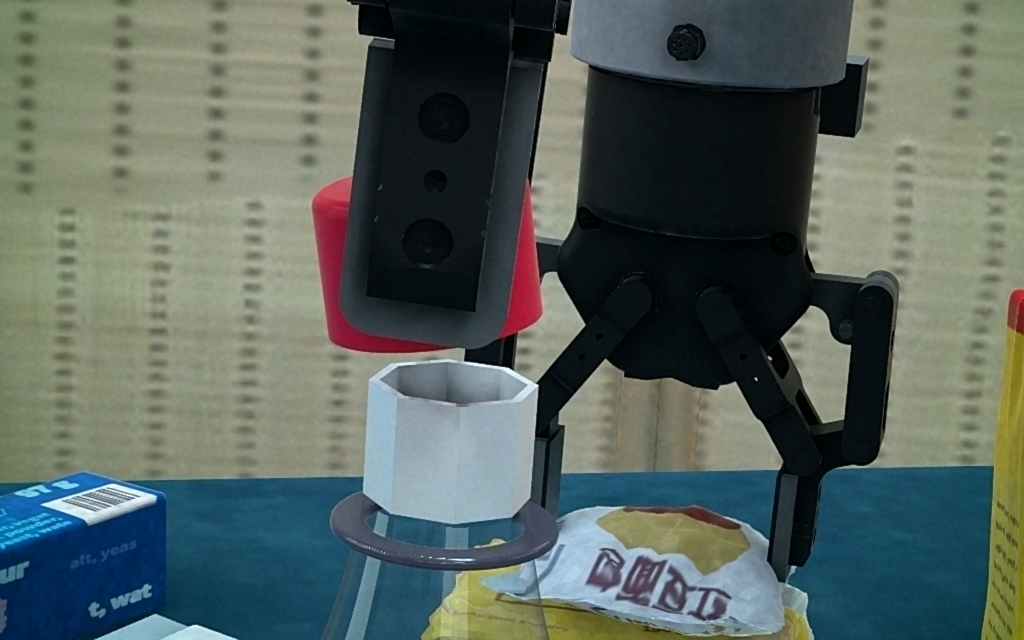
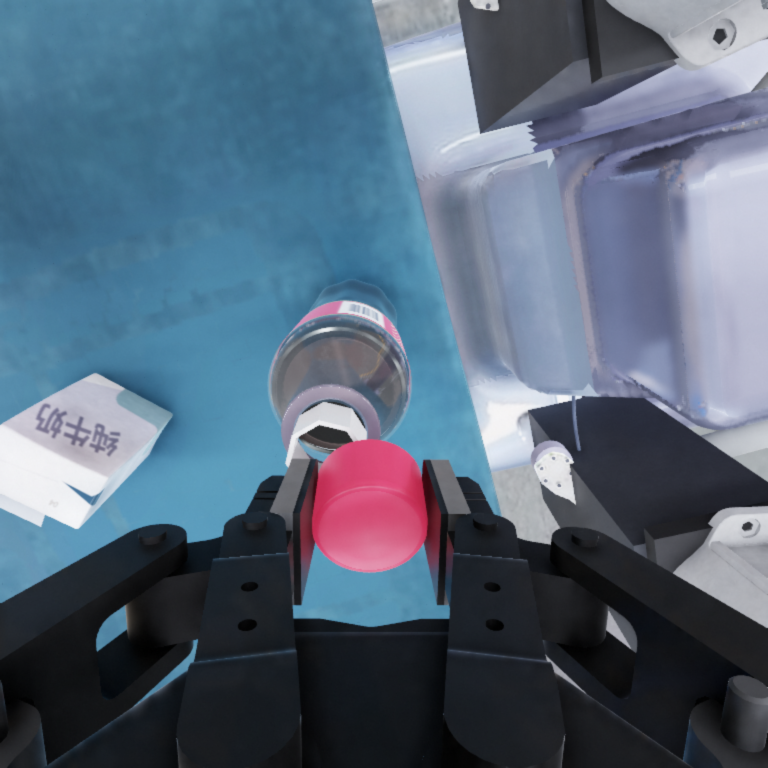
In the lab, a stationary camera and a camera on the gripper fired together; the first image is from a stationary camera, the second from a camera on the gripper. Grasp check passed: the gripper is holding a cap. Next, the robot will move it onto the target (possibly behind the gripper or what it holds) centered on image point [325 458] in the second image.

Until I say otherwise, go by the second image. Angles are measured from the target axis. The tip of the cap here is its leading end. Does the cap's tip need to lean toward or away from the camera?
It needs to lean away from the camera.
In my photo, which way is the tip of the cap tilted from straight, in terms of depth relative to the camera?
Toward the camera
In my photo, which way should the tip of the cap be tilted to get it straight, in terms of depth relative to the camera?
Away from the camera
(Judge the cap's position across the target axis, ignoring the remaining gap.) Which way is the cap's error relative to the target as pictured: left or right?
Right
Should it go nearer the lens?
Yes
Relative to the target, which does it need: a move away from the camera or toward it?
toward
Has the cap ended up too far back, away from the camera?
Yes
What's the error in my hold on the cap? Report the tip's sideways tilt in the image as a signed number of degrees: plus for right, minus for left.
-2°
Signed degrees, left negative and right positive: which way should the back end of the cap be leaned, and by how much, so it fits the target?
-2°
